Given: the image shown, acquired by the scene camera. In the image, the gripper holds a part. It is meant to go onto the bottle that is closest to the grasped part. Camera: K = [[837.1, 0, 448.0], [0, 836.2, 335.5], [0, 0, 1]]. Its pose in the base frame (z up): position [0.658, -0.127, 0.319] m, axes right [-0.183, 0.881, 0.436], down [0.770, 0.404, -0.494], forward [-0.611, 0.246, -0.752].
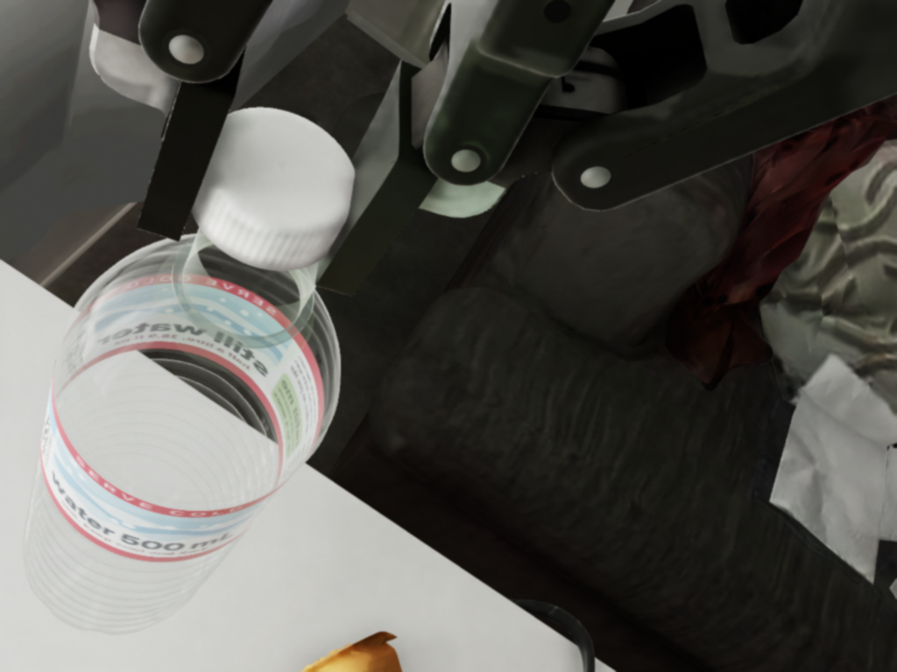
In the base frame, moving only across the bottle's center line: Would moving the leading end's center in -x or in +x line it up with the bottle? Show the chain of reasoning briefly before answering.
Move right ≈ 2.5 mm, along [0.00, 1.00, 0.00]
Move away from the camera ≈ -1.1 mm, along [-1.00, 0.00, 0.00]
x: 2.5 × 0.0 + -1.1 × -1.0 = 1.1 mm
Answer: +x
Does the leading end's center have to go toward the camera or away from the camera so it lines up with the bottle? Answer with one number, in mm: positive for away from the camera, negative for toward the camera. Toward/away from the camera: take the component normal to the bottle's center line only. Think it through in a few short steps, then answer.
Leading end at (266, 205), bottle at (246, 283)
Gap along the axis ≈ 21.9 mm
Pushed straight on, it lands at (236, 273)
Its miss has a component of 4.5 px away from the camera
Scale that way ≈ 4.07 px/mm
Offset = 4.5 / 4.07 = 1.1 mm
Answer: -1.1
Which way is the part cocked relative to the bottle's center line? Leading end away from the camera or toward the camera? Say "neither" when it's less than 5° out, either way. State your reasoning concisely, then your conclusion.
Leading end at (266, 205)
10 mm back along its center line: (283, 170)
If it were straight, that would be at (283, 169)
The difference has a component of 1.2 px toward the camera
At about 4.27 px/mm, that's 1.2 / 4.27 = 0.3 mm
Its top leans asin(0.3 / 10) = 2° that way, so its leading end points away from the camera
Answer: neither
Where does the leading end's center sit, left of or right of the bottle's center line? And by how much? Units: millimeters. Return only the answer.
left, 2.5 mm
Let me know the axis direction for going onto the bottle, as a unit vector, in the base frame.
[0.00, 0.00, -1.00]
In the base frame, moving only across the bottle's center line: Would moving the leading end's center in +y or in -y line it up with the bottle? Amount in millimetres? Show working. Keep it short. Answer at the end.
Move right ≈ 2.5 mm, along [0.00, 1.00, 0.00]
Move away from the camera ≈ -1.1 mm, along [-1.00, 0.00, 0.00]
y: 2.5 × 1.0 + -1.1 × 0.0 = 2.5 mm
Answer: +y, 2.5 mm
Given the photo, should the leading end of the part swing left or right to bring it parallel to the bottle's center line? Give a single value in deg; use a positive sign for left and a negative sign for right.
-1
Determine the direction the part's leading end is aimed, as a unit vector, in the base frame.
[-0.03, -0.01, -1.00]
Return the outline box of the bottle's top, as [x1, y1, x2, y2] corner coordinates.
[173, 225, 314, 344]
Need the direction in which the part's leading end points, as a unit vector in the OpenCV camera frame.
[-0.44, 0.47, 0.77]
